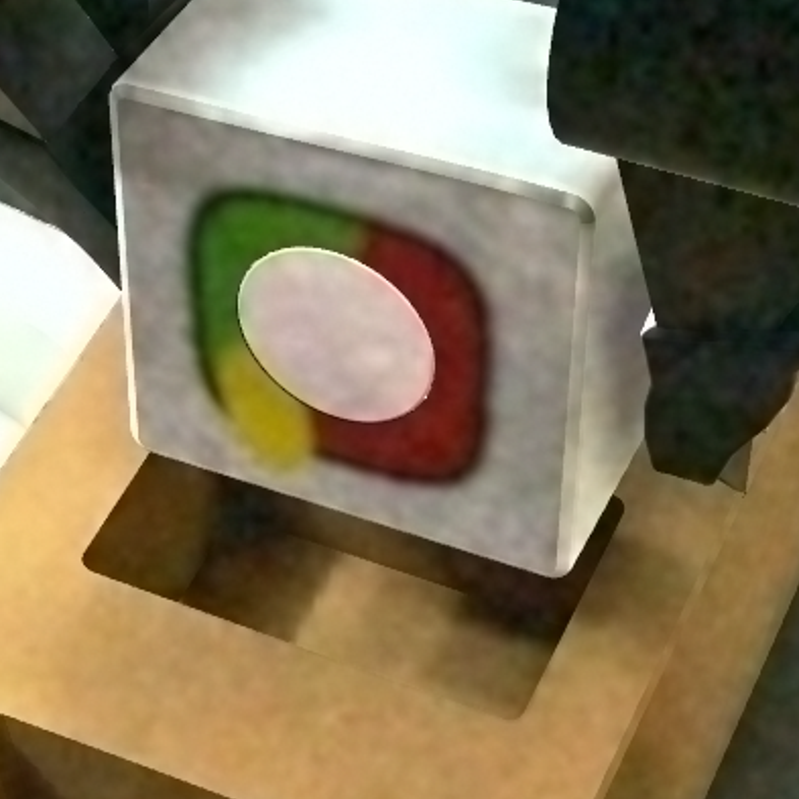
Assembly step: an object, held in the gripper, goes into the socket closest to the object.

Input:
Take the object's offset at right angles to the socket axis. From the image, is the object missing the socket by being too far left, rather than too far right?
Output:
No
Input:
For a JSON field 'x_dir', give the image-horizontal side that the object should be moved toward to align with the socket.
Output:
left
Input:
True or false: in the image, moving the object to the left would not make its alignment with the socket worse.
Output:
True
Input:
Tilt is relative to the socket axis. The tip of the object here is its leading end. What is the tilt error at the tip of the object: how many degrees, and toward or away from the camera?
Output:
8° toward the camera
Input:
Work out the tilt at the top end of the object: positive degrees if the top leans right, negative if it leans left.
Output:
+4°
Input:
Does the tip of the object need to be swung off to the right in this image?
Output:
Yes.
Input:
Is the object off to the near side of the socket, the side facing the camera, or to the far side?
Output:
far
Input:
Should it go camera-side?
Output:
Yes.
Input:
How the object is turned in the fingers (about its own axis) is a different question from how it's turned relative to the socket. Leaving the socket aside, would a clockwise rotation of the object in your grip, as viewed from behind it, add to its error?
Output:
No
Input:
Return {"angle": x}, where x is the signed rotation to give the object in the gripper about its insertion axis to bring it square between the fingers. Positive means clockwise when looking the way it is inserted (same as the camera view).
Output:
{"angle": 4}
